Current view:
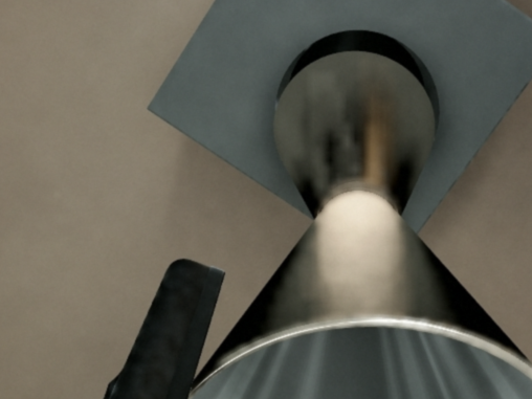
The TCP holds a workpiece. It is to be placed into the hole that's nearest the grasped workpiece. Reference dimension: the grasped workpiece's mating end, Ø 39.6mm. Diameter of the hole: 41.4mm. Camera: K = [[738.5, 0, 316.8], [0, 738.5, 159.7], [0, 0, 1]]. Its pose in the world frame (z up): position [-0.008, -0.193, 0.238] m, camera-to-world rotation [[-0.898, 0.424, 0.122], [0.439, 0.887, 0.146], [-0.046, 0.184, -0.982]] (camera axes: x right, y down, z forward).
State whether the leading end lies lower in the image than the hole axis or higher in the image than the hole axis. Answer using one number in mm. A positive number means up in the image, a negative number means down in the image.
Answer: -3.4
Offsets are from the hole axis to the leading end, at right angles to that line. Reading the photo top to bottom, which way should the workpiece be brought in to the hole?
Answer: Toward the top
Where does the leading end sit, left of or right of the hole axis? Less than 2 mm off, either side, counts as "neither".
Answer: neither
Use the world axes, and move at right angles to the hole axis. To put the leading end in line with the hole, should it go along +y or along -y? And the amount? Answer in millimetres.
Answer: 2.7 mm -y
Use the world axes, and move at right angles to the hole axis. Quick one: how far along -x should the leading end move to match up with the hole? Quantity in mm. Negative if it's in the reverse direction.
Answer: +2.1
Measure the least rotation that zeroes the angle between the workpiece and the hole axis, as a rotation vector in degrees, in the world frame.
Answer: [11, -4, 0]
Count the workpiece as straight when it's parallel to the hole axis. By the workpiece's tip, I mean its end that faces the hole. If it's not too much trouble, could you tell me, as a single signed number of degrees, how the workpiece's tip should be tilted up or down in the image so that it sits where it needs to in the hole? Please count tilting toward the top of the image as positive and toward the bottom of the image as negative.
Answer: -12°
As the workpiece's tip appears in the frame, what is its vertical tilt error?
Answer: Tip tilted up
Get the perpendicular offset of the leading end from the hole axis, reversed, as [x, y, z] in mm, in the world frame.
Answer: [-2.1, -2.7, 0.0]
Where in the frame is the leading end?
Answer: (353, 129)
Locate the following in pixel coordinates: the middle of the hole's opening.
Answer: (356, 113)
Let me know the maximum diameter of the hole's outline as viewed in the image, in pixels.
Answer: 165
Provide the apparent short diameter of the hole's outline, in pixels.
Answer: 162
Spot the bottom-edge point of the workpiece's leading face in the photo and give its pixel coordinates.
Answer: (352, 201)
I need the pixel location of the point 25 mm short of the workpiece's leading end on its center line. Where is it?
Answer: (355, 168)
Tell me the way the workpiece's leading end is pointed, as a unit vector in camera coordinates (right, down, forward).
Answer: [0.03, -0.38, 0.92]
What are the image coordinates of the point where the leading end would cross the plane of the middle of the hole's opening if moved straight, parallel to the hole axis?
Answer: (353, 126)
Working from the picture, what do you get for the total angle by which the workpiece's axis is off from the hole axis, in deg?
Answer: 12
